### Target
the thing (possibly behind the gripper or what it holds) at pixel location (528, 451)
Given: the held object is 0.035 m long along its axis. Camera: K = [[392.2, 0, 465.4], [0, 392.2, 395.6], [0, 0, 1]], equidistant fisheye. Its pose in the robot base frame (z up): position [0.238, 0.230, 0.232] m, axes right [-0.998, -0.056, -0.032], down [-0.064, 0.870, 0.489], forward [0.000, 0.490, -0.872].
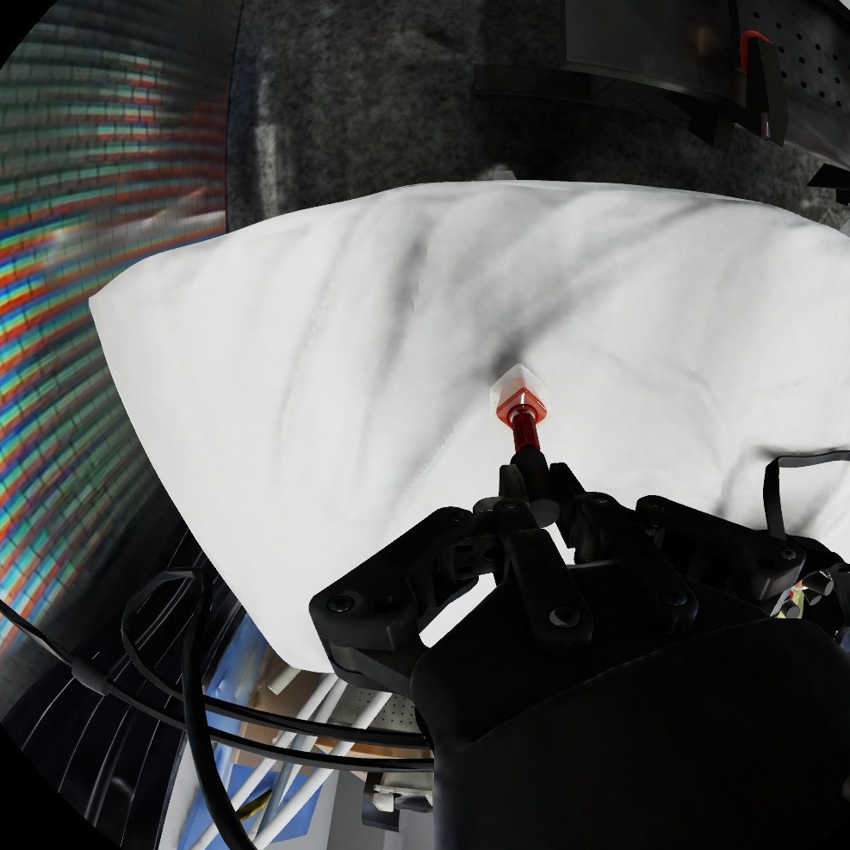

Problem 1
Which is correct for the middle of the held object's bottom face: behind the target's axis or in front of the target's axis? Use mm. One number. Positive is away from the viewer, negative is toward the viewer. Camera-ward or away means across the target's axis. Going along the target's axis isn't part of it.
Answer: -5.3

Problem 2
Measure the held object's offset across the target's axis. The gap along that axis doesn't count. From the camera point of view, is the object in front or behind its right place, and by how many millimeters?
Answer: In front, 5.3 mm

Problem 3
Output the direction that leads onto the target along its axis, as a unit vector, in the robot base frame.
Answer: [0.00, 0.00, -1.00]

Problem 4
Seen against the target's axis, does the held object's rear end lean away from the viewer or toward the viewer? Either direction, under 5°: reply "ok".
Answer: ok

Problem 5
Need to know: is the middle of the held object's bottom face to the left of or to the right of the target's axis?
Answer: Left

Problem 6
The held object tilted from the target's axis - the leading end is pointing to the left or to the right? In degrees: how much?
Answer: Left, 3.3°

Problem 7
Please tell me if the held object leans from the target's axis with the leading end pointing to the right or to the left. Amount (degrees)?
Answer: Left, 3.3°

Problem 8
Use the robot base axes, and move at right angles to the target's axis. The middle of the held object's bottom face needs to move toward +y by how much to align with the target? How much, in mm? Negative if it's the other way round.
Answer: 4.9
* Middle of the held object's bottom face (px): (527, 462)
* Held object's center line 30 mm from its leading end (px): (538, 507)
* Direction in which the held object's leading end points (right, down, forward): [-0.02, -0.46, 0.89]
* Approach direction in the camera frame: [0.03, -0.49, 0.87]
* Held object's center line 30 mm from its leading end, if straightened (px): (534, 508)
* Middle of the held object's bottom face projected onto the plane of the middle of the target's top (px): (524, 443)
